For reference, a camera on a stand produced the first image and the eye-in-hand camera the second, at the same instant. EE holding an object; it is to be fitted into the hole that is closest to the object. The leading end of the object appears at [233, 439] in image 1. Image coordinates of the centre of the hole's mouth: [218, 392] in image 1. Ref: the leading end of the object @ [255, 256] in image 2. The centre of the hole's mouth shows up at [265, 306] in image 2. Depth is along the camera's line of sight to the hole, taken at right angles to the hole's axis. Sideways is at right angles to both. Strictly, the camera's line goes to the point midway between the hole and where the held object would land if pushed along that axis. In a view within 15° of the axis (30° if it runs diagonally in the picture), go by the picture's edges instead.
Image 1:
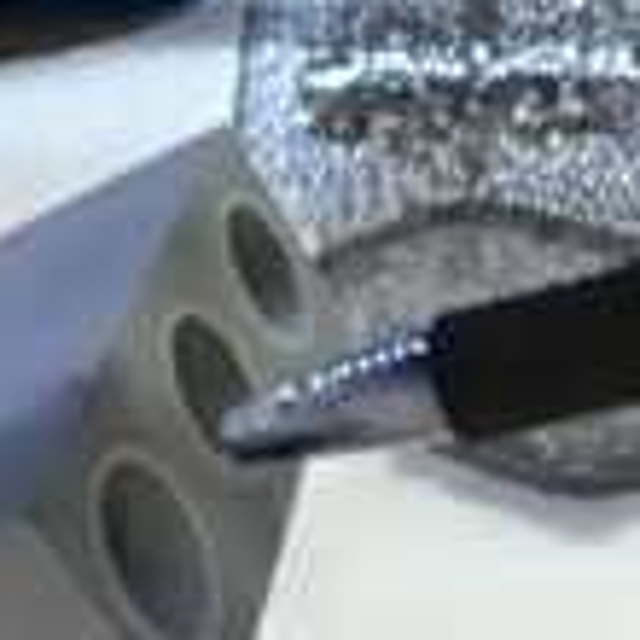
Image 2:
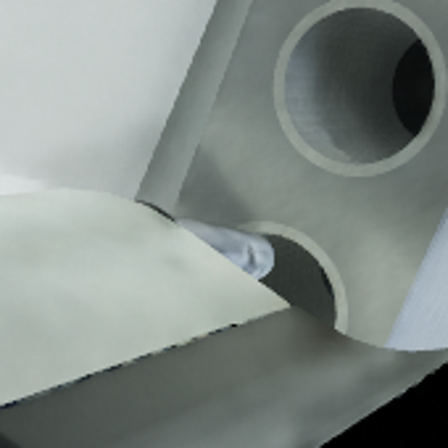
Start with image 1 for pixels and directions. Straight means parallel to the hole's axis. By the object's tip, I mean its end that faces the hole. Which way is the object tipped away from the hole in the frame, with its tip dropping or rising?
rising
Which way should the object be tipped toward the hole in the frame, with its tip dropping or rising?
dropping
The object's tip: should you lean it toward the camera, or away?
away
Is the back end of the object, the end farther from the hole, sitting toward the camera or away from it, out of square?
Away from it
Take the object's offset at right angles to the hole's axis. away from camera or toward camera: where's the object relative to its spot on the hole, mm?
toward camera, 2.8 mm
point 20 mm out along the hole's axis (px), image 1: [430, 304]
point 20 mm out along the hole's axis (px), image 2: [166, 344]
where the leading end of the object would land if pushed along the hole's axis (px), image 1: [225, 443]
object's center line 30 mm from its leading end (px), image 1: [582, 348]
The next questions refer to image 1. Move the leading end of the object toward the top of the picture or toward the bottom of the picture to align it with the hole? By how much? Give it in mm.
up, 4.1 mm
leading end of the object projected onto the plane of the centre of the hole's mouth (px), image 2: [258, 255]
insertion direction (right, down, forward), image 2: [0.51, -0.06, 0.86]
